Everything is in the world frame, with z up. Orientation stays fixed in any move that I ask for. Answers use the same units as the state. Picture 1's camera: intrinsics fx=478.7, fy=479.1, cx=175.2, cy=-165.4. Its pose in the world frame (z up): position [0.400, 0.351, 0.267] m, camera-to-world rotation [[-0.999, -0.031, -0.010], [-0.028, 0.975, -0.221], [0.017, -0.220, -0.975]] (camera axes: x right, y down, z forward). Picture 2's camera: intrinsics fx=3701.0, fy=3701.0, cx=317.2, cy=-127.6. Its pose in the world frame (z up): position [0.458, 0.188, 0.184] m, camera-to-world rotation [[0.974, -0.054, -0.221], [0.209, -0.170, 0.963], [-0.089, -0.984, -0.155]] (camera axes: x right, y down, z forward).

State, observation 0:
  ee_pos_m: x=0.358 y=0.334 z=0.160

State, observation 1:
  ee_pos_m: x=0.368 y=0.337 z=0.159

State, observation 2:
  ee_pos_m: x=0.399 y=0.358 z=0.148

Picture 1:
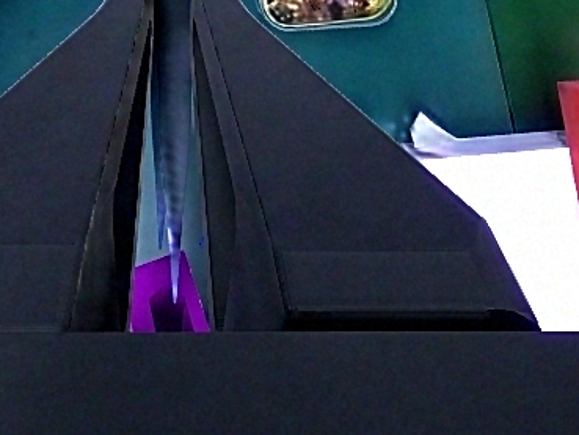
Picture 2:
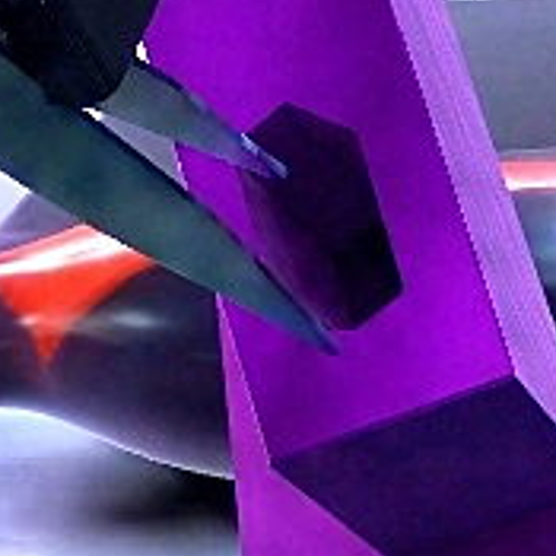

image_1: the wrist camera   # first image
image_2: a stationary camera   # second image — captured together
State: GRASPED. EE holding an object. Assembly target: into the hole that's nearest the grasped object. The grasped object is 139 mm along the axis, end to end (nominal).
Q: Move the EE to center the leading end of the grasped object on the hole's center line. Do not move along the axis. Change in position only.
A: x=-0.002 y=0.003 z=0.005
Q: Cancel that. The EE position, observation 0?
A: x=0.358 y=0.334 z=0.160
